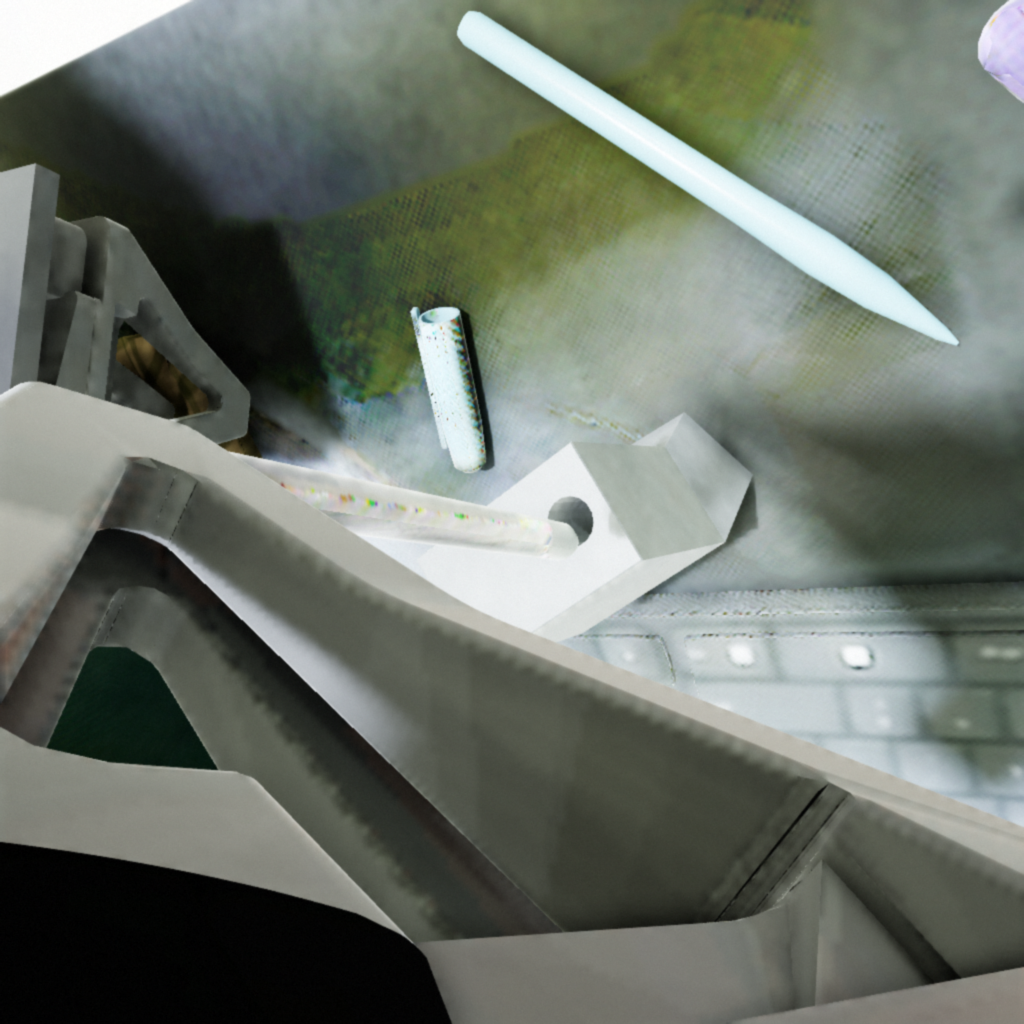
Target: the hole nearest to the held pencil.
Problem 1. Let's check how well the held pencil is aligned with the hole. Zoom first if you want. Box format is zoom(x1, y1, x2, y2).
zoom(460, 350, 770, 660)
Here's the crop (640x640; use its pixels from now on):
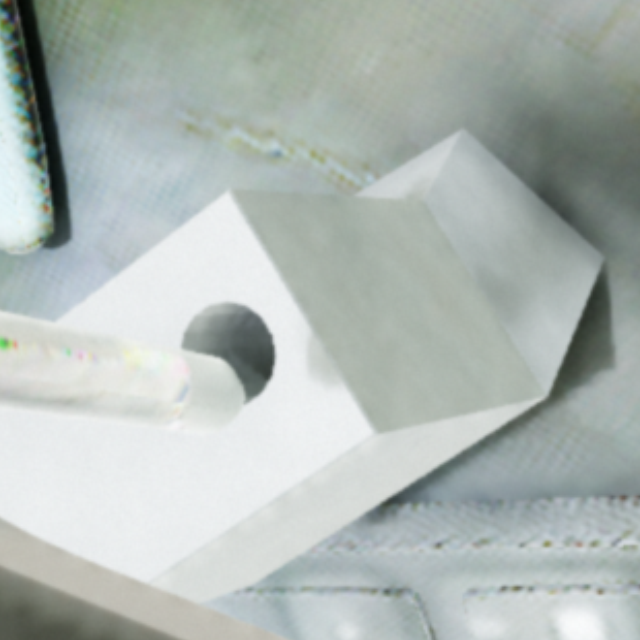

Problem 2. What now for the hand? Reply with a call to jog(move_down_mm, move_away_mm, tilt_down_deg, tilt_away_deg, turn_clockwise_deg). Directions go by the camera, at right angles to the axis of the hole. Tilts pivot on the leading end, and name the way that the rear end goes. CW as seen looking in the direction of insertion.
jog(-3.8, 12.0, 8, 3, 0)
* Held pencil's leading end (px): (219, 397)
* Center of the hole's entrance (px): (227, 354)
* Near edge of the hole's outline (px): (275, 348)
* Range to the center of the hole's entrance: 19.5 cm
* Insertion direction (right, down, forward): [0.49, -0.04, 0.87]
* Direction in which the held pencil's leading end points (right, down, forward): [0.46, 0.10, 0.88]
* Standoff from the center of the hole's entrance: 2.71 cm
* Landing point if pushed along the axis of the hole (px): (344, 378)
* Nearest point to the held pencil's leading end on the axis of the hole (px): (90, 369)
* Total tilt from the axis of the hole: 8°
